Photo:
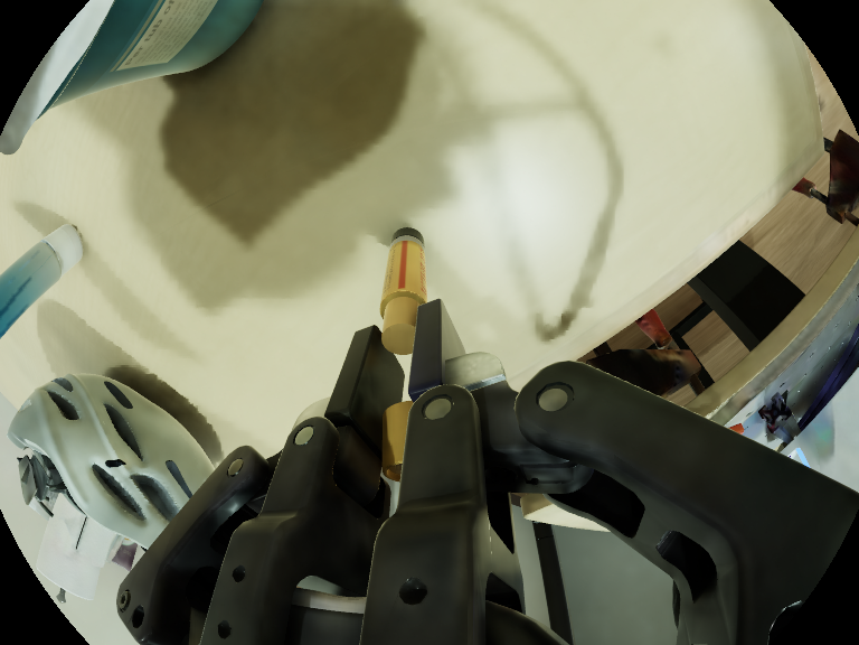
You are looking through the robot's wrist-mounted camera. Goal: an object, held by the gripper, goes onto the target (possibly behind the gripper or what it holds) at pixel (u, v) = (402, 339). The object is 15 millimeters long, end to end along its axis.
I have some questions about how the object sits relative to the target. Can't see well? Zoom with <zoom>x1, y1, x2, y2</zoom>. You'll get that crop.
<zoom>340, 290, 510, 460</zoom>
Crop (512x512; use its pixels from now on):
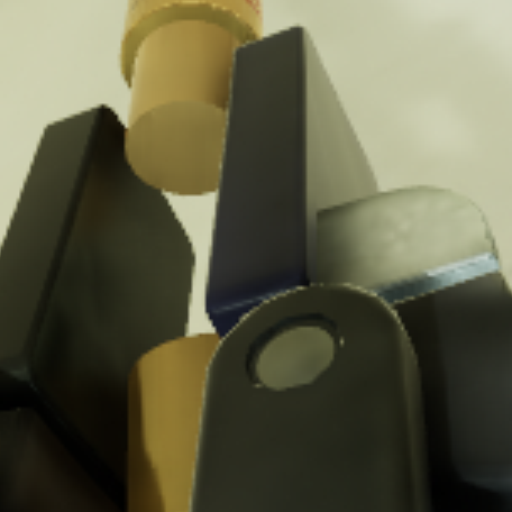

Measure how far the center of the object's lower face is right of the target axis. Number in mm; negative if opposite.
3.1

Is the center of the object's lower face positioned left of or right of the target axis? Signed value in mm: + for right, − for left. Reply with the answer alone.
3.1

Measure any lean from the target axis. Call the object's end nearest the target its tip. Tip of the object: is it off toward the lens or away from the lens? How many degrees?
Toward the lens, 4.6°

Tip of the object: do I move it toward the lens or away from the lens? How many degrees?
Away from the lens, 4.6°

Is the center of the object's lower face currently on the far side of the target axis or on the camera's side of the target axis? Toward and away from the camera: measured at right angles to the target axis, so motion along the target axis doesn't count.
Far side

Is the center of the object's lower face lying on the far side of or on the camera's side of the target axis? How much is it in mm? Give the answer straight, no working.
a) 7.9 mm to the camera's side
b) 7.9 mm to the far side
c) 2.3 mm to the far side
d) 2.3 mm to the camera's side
b

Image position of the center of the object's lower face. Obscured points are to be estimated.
[221, 378]

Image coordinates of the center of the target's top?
[188, 150]

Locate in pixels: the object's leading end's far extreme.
[218, 422]

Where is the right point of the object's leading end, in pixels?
[312, 375]

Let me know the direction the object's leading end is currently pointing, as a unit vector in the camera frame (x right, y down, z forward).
[-0.07, -0.68, 0.73]

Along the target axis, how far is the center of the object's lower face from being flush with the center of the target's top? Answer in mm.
19.7 mm
